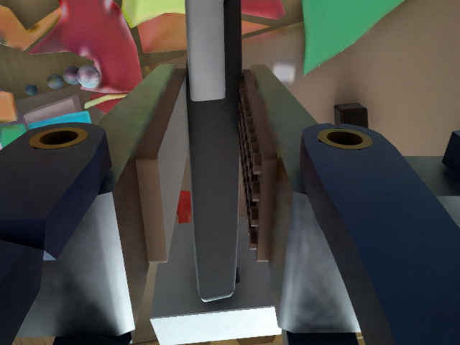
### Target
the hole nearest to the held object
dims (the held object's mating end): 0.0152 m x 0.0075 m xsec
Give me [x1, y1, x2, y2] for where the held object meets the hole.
[90, 145, 290, 345]
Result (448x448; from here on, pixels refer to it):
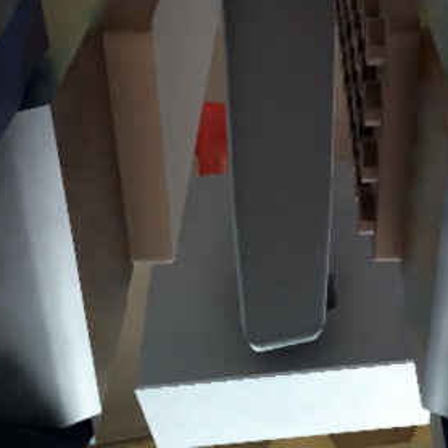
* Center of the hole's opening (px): [294, 294]
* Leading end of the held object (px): [283, 331]
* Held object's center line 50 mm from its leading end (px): [280, 138]
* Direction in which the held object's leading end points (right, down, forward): [-0.02, 0.79, 0.62]
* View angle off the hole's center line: 37.0°
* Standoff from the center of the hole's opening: 2.7 mm
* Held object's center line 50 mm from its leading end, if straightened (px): [248, 136]
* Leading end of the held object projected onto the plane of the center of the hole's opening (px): [284, 340]
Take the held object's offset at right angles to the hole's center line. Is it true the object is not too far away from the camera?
Yes
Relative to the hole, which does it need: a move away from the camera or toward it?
away
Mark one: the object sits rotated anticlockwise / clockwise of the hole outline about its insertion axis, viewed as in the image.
anticlockwise
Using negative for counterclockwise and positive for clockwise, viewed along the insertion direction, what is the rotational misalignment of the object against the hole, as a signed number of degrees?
-10.5°
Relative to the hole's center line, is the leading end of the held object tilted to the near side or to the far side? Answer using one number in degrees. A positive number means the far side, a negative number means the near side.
1.6
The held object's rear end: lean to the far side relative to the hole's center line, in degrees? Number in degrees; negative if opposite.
-1.6
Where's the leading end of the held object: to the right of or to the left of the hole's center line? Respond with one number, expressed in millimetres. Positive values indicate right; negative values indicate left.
-3.3
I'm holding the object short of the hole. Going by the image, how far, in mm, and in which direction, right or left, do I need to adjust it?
3.3 mm, right
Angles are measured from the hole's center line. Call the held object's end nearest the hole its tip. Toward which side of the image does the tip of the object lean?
Left
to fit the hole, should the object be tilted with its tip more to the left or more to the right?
right
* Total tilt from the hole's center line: 5.6°
